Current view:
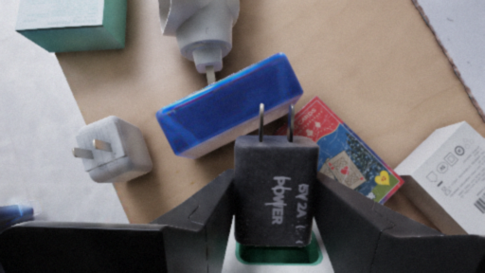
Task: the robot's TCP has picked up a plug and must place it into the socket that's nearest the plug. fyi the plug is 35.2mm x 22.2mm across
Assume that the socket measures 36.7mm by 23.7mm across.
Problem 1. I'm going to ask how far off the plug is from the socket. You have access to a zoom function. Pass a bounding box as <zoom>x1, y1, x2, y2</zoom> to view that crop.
<zoom>190, 23, 440, 273</zoom>
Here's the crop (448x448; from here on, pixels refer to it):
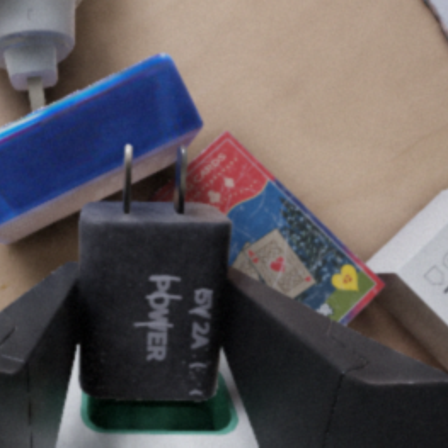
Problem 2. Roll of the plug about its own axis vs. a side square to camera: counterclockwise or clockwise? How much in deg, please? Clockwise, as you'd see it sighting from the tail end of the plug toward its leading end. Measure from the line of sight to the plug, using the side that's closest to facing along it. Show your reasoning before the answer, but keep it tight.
Across its leading end, its midline runs from (79, 373) to (210, 375)
Square to the camera, that would run from (80, 367) to (211, 381)
So it's rolled about 8° counterclockwise
So: 8° counterclockwise
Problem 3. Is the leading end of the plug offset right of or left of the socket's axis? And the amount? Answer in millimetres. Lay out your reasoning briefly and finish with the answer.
Leading end at (144, 374), socket at (155, 393)
Gap along the axis ≈ 5.3 mm
Pushed straight in, it lands at (144, 389)
Its miss has a component of 11.4 px left
Scale that way ≈ 3.73 px/mm
Offset = 11.4 / 3.73 = 3.1 mm
So: 3.1 mm left
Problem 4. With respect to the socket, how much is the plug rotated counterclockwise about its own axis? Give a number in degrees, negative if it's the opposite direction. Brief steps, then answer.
Across its leading end, its midline runs from (79, 373) to (210, 375)
Matched to the socket, that would run from (79, 372) to (210, 376)
So it's rolled about 1° counterclockwise
So: 1
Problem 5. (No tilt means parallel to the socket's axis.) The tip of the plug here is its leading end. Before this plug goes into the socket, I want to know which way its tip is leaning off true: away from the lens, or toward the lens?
Toward the lens
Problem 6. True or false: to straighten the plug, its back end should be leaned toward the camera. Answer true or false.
true
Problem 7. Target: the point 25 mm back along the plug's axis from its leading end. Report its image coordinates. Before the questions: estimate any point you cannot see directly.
(148, 288)
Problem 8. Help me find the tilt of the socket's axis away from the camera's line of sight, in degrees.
47
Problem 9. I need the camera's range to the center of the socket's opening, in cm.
12.2 cm
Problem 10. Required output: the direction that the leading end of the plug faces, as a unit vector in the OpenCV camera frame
[-0.01, 0.97, 0.22]
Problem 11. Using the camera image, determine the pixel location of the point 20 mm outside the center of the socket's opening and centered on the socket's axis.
(158, 331)
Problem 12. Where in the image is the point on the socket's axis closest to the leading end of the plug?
(156, 377)
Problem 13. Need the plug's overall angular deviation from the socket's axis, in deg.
6
